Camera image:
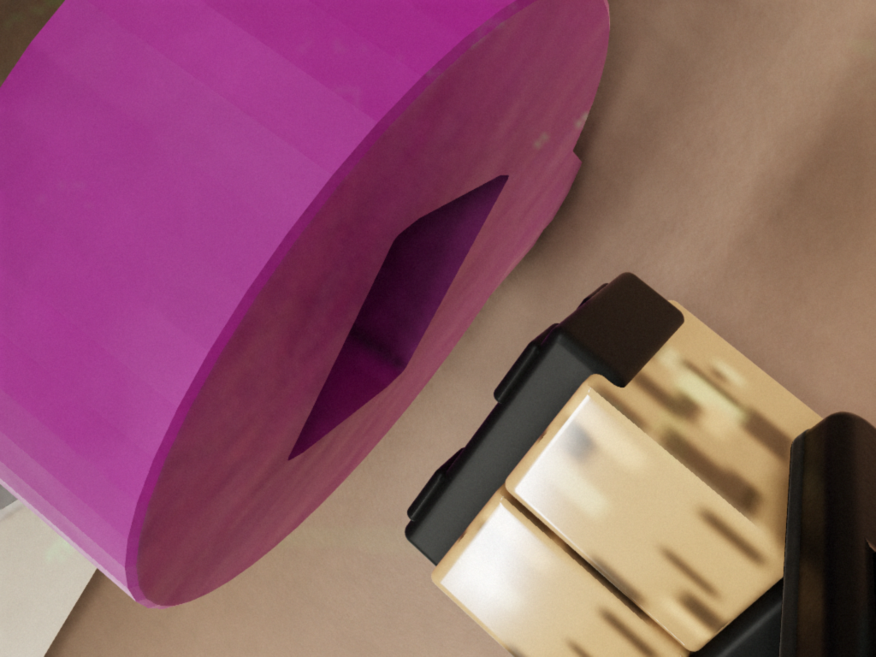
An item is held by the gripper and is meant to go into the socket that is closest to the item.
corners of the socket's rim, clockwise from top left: (399, 228), (513, 168), (401, 375), (283, 468)

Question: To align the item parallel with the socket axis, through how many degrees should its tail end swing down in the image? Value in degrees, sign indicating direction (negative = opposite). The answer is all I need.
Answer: -4

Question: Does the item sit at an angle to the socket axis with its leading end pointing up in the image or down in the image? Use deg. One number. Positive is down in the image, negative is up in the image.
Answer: -4

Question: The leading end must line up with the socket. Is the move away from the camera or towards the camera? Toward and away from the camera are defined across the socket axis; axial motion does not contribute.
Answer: away

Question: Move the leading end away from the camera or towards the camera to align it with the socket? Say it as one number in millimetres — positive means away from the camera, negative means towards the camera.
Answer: 3.0
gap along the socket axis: 17.0 mm

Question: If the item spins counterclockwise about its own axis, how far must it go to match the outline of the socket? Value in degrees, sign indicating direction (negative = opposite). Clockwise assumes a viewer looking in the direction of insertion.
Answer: 0
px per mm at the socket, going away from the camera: 1.9
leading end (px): (505, 395)
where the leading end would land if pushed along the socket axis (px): (394, 313)
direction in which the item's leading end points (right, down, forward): [-0.74, -0.64, 0.20]
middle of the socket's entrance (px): (400, 315)
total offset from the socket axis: 3.0 mm
